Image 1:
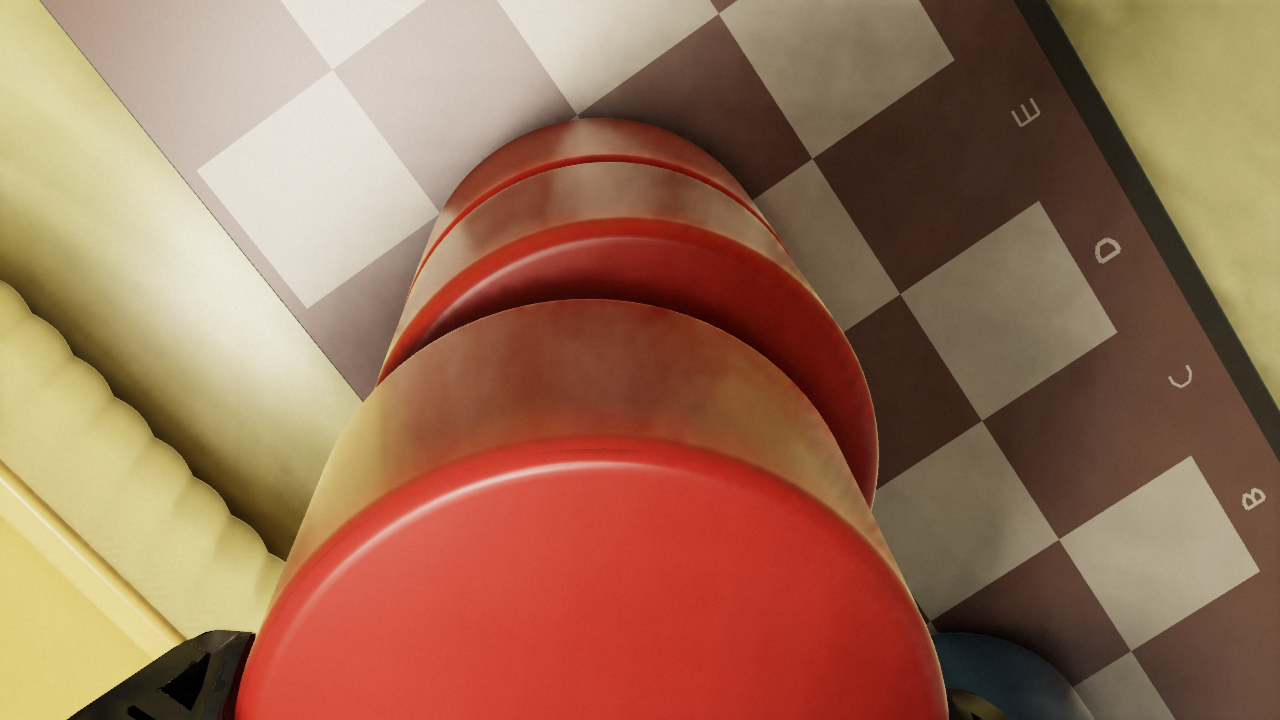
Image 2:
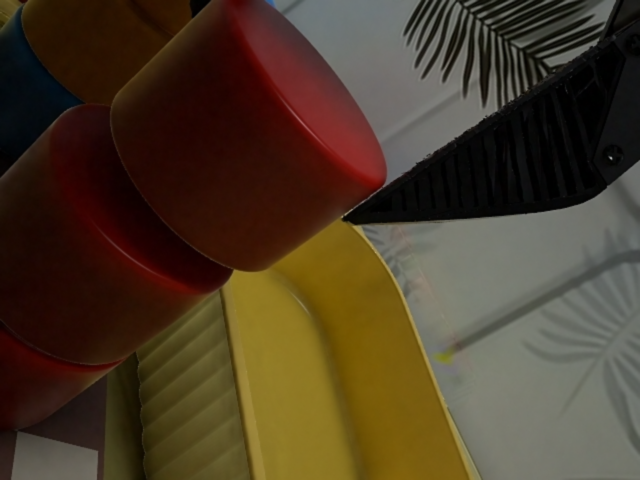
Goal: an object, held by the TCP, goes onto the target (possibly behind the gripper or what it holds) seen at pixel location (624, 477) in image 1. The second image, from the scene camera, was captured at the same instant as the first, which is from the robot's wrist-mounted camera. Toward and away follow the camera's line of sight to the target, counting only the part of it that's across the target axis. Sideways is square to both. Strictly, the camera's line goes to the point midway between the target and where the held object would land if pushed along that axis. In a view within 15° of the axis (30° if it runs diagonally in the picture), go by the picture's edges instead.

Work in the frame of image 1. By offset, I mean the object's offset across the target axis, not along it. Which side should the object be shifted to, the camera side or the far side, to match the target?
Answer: The camera side, 4.4 mm.
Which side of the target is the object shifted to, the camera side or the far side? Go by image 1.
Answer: The far side, 4.4 mm.
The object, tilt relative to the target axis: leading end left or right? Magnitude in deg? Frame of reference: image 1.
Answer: 1° right
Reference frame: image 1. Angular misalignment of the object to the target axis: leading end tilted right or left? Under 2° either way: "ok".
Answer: ok
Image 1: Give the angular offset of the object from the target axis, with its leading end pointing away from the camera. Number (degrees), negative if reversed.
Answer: -1
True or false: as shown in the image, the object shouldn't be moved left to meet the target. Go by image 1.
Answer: True
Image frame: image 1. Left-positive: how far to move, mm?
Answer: -4.5 mm
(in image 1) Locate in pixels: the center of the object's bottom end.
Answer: [587, 554]
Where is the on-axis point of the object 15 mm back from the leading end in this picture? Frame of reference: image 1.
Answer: [590, 631]
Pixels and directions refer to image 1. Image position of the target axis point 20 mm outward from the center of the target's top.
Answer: [635, 561]
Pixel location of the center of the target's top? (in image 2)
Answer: [157, 192]
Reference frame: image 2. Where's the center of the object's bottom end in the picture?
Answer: [199, 180]
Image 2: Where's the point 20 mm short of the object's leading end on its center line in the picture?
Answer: [260, 129]
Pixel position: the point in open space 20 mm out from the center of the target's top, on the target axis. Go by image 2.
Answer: [214, 141]
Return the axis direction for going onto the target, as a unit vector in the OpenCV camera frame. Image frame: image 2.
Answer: [-0.75, 0.54, 0.38]
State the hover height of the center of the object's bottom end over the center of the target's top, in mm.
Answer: 8.3
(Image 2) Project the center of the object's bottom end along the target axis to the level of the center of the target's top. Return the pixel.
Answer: [176, 199]
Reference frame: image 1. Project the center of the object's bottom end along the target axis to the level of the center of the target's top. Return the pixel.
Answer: [585, 520]
